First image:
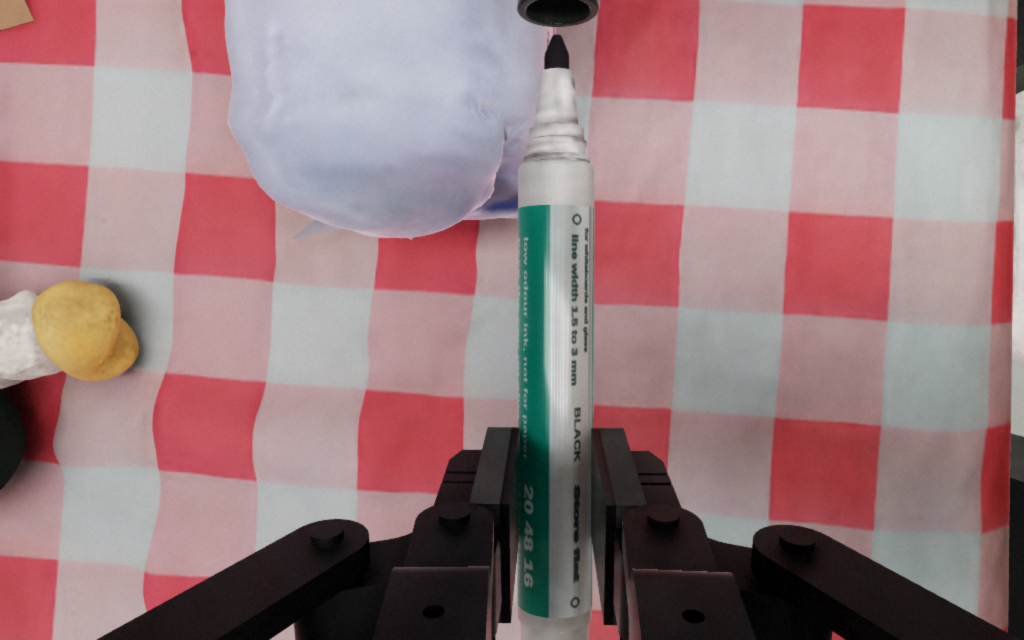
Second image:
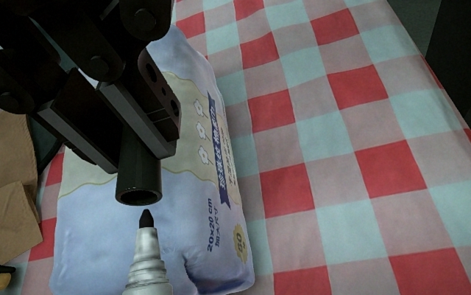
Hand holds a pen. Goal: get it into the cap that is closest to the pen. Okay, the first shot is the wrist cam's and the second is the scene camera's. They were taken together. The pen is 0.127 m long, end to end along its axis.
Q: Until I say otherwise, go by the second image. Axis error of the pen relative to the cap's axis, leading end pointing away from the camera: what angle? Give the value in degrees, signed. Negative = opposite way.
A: -1
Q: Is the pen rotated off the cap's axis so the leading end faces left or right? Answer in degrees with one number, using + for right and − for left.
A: -2
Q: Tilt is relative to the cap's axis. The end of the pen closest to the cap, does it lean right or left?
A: It leans left.
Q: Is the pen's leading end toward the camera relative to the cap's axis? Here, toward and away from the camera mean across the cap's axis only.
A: No
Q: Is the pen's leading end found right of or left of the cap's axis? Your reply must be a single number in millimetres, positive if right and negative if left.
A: 2.5
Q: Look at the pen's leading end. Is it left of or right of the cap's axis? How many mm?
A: 2.5 mm right
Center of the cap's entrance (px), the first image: [558, 11]
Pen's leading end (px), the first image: [556, 35]
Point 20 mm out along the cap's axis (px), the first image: [556, 111]
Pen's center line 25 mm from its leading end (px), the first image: [556, 158]
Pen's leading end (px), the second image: [146, 209]
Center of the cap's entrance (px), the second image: [139, 197]
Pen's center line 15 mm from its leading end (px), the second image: [147, 251]
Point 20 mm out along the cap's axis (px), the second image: [137, 255]
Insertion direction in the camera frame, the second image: [-0.14, -0.85, 0.51]
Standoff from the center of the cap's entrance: 3.0 mm
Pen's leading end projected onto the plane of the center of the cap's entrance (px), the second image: [146, 201]
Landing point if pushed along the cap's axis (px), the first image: [557, 20]
